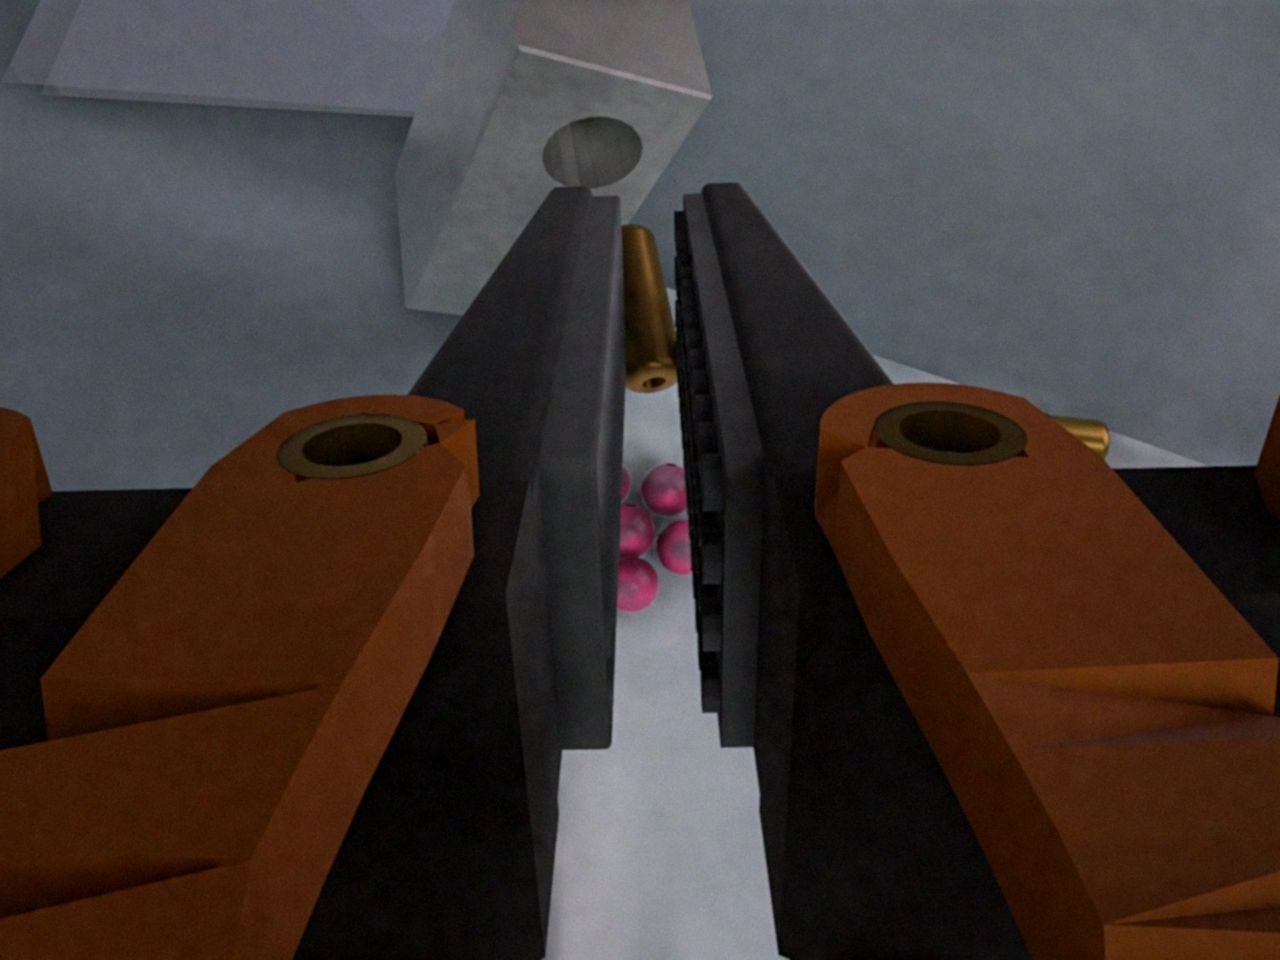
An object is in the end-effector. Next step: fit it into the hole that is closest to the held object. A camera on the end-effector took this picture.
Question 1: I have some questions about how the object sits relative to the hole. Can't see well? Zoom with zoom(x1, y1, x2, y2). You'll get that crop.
zoom(390, 0, 860, 470)
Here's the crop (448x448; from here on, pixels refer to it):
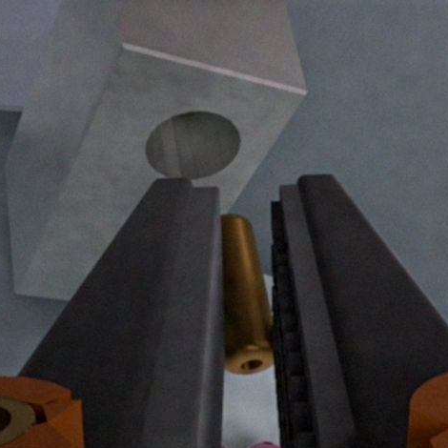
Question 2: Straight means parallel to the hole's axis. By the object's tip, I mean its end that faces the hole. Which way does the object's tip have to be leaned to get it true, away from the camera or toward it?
Away
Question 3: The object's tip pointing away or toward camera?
toward
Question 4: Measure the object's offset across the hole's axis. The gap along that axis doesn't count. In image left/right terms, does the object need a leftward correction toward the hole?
Yes
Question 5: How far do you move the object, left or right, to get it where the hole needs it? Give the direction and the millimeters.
2.0 mm left
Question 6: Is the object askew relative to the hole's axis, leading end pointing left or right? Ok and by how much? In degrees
1° left
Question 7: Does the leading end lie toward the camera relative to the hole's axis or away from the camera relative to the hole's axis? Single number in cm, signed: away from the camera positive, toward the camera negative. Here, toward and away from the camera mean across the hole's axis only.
-0.22
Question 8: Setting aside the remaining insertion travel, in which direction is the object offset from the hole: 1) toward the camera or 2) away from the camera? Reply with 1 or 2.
1
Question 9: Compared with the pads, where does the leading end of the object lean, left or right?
Left
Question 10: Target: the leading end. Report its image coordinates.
(223, 227)
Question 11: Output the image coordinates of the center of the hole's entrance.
(193, 147)
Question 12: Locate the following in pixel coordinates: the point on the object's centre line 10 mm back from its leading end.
(237, 295)
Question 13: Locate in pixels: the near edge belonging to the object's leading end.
(221, 210)
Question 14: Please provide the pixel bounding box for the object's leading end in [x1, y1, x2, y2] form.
[195, 209, 252, 243]
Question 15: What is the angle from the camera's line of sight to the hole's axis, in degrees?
48
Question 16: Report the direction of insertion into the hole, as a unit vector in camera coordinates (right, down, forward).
[-0.16, -0.90, 0.40]
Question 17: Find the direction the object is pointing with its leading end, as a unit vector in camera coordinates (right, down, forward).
[-0.18, -0.93, 0.33]
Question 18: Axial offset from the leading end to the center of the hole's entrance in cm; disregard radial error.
1.56 cm
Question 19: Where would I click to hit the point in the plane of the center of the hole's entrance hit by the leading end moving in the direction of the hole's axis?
(206, 133)
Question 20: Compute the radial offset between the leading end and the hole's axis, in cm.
0.30
